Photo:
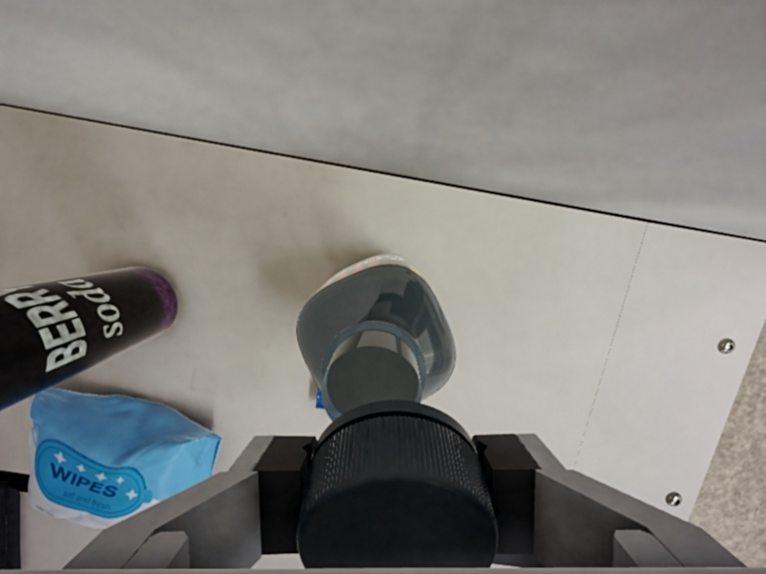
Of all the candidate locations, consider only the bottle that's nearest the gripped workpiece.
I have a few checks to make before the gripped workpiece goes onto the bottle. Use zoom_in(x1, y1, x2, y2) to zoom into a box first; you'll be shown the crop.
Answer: zoom_in(210, 194, 590, 574)
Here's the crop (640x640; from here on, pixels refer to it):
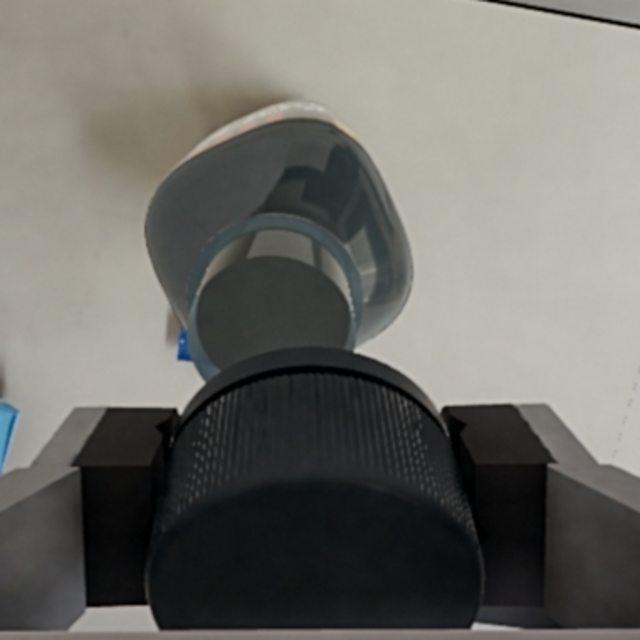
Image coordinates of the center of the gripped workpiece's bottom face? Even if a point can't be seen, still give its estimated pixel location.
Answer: [309, 460]
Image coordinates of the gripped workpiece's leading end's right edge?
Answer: [448, 464]
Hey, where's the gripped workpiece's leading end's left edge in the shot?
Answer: [170, 457]
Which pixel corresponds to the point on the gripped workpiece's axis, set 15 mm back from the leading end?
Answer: [313, 568]
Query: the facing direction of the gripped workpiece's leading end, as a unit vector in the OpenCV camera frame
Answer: [0.00, -0.35, 0.94]
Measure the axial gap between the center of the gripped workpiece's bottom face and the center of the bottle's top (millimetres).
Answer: 31.1 mm
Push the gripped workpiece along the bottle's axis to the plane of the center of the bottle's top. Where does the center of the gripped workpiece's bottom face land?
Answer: [307, 350]
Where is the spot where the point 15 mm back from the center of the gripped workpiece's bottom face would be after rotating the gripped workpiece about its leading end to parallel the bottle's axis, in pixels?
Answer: [311, 549]
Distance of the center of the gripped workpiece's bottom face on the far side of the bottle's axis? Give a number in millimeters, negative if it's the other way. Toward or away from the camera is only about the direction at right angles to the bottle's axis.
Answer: 2.5
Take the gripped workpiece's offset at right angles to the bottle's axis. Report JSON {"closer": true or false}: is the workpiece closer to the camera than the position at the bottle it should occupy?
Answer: {"closer": false}
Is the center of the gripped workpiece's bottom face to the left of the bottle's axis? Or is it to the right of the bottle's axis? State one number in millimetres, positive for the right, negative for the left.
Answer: 7.0
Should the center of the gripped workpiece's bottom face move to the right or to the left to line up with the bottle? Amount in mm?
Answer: Left, 7.0 mm
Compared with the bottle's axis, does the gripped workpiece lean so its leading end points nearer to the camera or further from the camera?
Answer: Nearer
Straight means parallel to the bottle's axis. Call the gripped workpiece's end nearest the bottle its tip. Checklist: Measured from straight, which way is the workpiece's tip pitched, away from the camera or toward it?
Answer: The tip is pitched 10° toward the camera.
